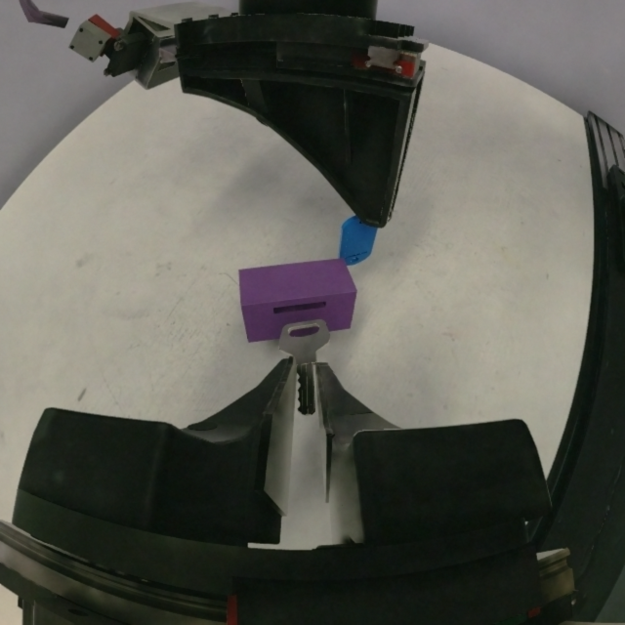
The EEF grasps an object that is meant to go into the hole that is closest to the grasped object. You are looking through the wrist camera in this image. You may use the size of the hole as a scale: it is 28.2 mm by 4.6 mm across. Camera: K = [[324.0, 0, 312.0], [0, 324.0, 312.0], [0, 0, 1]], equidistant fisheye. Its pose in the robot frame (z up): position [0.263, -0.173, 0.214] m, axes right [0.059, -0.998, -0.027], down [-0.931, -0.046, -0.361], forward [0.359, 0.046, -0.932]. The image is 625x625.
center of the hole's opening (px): [299, 307]
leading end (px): [304, 322]
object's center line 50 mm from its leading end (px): [306, 414]
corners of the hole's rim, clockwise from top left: [273, 307], [326, 301], [325, 307], [273, 313]
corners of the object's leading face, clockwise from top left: [283, 324], [323, 318], [324, 320], [284, 326]
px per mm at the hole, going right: 1.9
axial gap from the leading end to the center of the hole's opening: 12 mm
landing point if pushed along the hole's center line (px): [299, 304]
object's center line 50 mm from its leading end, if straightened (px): [326, 413]

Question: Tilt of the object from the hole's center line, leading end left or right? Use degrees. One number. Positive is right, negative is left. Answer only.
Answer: 9

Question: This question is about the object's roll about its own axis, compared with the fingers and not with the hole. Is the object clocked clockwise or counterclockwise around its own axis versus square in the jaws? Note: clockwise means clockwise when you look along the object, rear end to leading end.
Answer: counterclockwise

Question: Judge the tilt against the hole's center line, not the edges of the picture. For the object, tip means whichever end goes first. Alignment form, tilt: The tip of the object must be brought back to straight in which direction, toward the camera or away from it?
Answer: The tip must be brought back 2° toward the camera.

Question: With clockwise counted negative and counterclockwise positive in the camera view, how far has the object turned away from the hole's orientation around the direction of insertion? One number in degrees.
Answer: +13°

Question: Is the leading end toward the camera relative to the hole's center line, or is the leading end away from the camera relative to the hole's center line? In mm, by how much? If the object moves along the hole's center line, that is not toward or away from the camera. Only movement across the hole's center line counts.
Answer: toward, 2 mm

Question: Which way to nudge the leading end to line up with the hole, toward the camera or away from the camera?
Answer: away

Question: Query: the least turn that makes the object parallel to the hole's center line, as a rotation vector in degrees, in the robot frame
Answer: [4, -1, 9]

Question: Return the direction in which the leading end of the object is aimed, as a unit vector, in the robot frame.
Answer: [0.93, 0.10, -0.36]

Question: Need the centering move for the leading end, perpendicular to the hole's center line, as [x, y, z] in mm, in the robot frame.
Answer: [-0.7, 0.0, -1.9]
